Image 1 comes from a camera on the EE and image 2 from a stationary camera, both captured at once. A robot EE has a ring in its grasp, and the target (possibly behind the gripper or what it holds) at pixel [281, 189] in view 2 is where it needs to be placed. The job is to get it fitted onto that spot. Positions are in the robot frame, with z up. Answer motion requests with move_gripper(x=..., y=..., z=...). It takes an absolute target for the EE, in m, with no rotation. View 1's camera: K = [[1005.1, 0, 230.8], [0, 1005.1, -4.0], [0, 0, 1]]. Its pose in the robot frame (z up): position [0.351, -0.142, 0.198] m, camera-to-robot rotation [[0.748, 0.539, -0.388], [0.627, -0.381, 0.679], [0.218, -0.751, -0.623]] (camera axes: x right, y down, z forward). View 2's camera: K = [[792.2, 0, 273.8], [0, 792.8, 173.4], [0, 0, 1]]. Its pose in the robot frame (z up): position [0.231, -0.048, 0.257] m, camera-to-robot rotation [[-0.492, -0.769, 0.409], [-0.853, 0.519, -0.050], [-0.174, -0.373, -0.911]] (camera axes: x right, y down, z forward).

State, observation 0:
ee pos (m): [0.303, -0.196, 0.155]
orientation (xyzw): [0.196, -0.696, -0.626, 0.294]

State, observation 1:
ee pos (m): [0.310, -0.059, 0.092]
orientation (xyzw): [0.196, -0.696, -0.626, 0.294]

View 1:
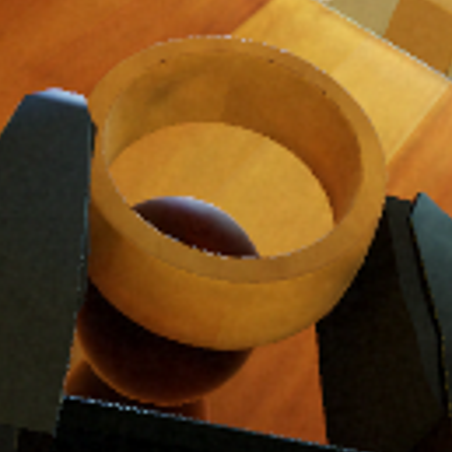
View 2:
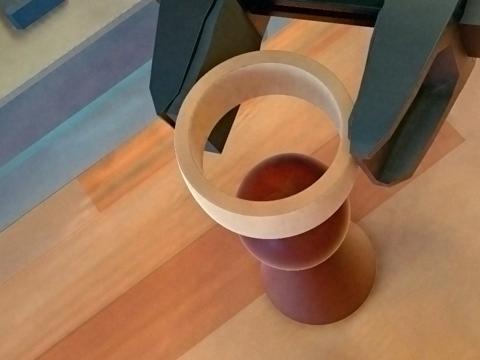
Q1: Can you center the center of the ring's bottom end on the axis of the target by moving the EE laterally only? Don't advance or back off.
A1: move_gripper(x=0.306, y=-0.057, z=0.092)
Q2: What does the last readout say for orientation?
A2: [0.196, -0.696, -0.626, 0.294]
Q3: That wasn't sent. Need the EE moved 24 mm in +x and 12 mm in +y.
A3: move_gripper(x=0.334, y=-0.047, z=0.092)
